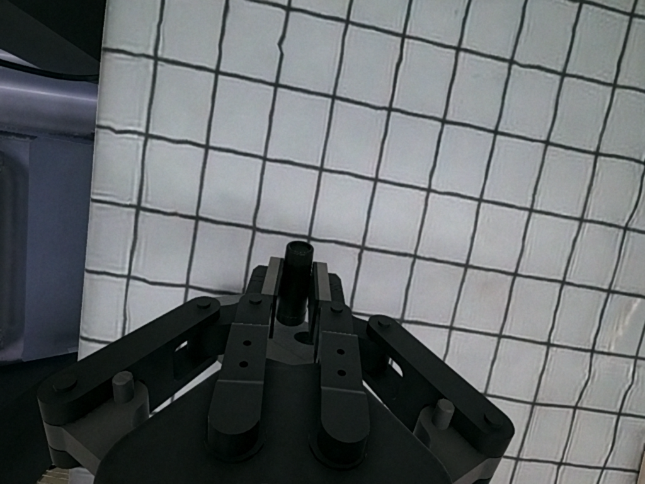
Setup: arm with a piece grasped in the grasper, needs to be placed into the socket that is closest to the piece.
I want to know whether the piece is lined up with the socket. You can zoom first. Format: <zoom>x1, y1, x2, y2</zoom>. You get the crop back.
<zoom>210, 200, 370, 360</zoom>
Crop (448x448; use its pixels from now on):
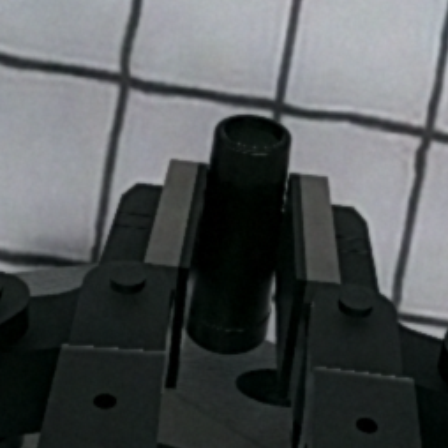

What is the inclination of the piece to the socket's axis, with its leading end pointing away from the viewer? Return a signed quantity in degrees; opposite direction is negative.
20.6

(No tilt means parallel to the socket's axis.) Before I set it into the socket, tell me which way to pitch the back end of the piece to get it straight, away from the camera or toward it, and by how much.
Away from the camera by 20.6°

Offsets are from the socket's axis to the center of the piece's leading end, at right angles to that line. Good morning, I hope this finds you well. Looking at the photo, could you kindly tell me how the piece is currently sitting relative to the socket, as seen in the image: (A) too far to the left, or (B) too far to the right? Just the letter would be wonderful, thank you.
A

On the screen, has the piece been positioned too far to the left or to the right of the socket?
It has been positioned too far to the left.

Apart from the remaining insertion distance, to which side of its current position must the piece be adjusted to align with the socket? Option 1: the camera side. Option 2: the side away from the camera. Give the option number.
1
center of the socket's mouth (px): [282, 387]
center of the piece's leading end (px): [226, 328]
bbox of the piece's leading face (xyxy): [184, 301, 267, 356]
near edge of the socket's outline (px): [281, 406]
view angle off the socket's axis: 68.1°
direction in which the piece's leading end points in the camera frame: [-0.15, 0.87, 0.46]
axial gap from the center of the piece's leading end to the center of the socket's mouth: 0.74 cm
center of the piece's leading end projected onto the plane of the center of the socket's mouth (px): [221, 364]
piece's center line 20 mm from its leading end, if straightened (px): [239, 227]
